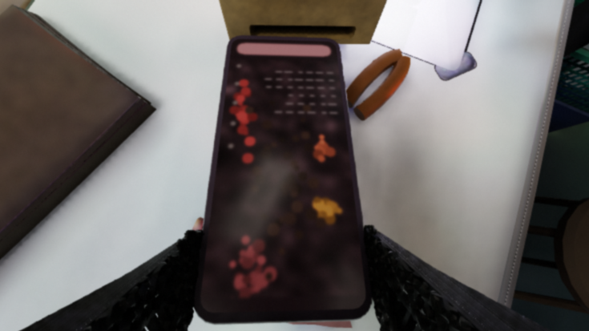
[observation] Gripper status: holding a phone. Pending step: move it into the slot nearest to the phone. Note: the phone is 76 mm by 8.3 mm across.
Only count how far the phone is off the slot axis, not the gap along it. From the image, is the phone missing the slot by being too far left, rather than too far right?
Yes

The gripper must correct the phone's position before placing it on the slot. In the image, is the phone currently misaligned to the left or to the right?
To the left

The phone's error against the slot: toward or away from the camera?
Toward
